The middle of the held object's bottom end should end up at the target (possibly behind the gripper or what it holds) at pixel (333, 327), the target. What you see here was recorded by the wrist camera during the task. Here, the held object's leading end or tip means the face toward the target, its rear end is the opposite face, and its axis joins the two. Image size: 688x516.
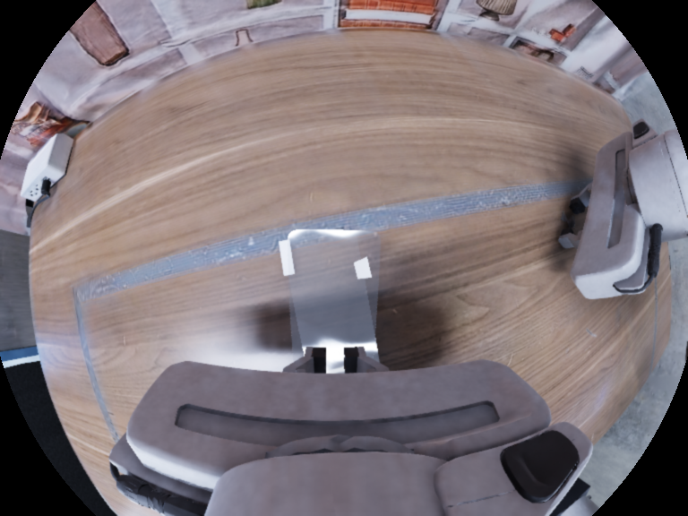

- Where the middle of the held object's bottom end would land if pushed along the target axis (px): (333, 331)

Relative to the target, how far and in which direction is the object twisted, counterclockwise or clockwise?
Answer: It's twisted 11° clockwise.
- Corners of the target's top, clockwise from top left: (278, 241), (355, 227), (386, 401), (313, 414)

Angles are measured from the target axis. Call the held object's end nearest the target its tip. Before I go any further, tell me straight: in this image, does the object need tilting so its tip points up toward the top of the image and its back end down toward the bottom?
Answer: No

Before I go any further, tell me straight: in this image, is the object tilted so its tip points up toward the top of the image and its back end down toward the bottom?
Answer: Yes
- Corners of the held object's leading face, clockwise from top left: (287, 229), (380, 230), (367, 410), (298, 410)

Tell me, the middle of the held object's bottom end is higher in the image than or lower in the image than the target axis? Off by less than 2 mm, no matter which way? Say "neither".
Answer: Lower

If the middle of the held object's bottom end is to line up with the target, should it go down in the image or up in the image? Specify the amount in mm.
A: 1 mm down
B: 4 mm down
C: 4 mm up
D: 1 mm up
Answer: C
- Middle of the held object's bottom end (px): (333, 337)

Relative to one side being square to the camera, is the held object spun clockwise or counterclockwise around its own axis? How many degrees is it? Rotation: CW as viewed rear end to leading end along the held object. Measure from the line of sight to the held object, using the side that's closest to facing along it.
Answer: Clockwise, 1 degree
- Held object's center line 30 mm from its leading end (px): (333, 360)
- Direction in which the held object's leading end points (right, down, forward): [-0.04, -0.18, 0.98]
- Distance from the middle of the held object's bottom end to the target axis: 4 mm
